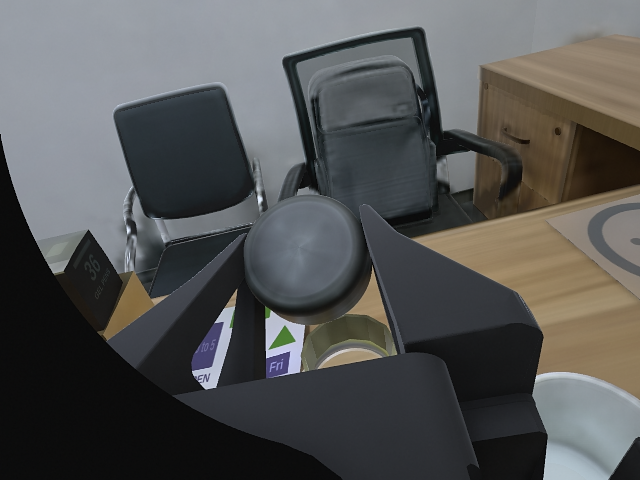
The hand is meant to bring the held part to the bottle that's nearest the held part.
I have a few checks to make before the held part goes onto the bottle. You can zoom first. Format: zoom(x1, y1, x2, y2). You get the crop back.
zoom(180, 180, 430, 430)
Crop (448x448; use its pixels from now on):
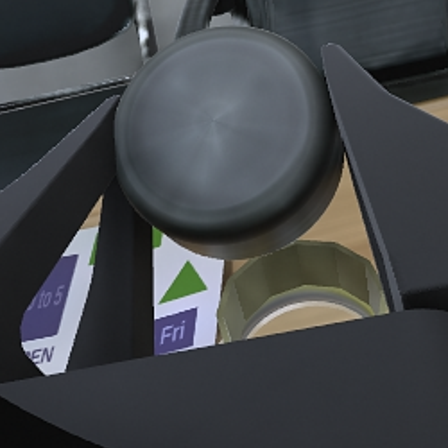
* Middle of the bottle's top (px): (300, 303)
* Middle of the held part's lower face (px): (239, 154)
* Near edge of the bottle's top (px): (319, 379)
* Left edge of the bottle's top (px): (216, 324)
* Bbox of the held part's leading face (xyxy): [140, 60, 345, 261]
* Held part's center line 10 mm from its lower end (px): (225, 136)
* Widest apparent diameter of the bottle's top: 173 px
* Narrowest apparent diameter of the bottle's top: 140 px
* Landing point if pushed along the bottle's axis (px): (265, 260)
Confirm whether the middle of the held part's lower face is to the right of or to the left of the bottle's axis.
Left
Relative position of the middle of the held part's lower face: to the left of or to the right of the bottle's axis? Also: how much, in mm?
5.1 mm left
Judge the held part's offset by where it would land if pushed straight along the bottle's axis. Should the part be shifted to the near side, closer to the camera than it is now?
Yes
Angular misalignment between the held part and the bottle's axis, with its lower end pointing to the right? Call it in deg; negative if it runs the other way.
8
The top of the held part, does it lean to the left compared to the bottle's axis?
Yes
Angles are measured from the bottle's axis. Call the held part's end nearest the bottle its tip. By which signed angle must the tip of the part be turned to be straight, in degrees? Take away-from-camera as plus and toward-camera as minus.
-29°
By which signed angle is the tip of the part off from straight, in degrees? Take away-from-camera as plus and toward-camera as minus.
+29°
